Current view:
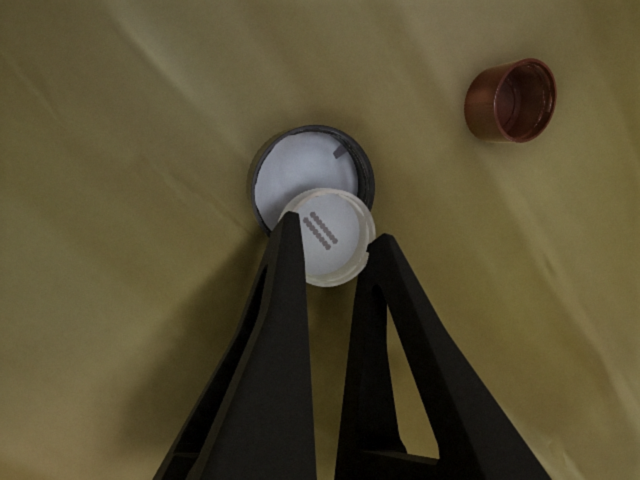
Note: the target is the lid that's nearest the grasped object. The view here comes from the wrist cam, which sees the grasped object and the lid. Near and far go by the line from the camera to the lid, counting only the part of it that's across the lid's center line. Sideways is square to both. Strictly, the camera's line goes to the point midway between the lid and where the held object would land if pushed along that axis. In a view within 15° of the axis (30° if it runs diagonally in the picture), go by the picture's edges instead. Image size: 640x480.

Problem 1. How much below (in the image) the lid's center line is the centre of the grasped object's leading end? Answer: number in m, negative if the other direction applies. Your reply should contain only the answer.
+0.0109

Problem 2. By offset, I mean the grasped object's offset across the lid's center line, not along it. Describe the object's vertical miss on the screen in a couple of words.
Too far down

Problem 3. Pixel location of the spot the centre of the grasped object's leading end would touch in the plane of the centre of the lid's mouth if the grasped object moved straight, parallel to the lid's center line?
(316, 231)

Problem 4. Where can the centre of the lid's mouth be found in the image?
(316, 192)

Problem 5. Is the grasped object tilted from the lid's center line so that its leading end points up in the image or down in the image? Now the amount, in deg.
4° down

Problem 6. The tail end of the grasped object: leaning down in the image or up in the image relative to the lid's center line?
Up

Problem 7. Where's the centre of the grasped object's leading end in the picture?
(319, 233)

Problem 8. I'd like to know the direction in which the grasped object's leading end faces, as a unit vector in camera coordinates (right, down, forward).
[-0.32, -0.18, 0.93]

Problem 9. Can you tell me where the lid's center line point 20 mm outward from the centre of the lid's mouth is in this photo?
(338, 202)

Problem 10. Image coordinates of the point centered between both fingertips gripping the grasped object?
(333, 231)

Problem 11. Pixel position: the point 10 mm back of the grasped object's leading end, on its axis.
(330, 238)

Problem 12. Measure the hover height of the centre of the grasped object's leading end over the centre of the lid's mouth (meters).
0.0036

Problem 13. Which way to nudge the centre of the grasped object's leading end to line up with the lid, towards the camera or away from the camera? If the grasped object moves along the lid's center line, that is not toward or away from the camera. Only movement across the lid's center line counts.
Towards

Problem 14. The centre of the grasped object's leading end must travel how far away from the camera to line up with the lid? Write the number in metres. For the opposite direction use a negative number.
-0.0071
